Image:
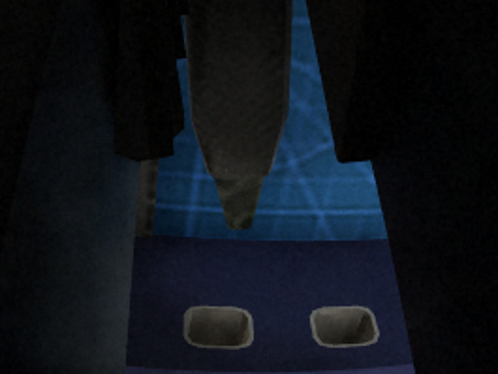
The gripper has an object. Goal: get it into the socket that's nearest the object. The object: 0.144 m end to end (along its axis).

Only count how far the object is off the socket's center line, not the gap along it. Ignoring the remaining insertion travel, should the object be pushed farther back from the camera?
Yes.
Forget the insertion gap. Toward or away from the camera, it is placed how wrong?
Too much toward the camera
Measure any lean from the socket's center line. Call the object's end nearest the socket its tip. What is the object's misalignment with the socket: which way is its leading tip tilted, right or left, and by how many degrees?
Right, 6 degrees
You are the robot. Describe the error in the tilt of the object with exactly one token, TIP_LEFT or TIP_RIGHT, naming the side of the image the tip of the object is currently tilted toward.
TIP_RIGHT
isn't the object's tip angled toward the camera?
no
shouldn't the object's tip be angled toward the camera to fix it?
yes
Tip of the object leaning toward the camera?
No
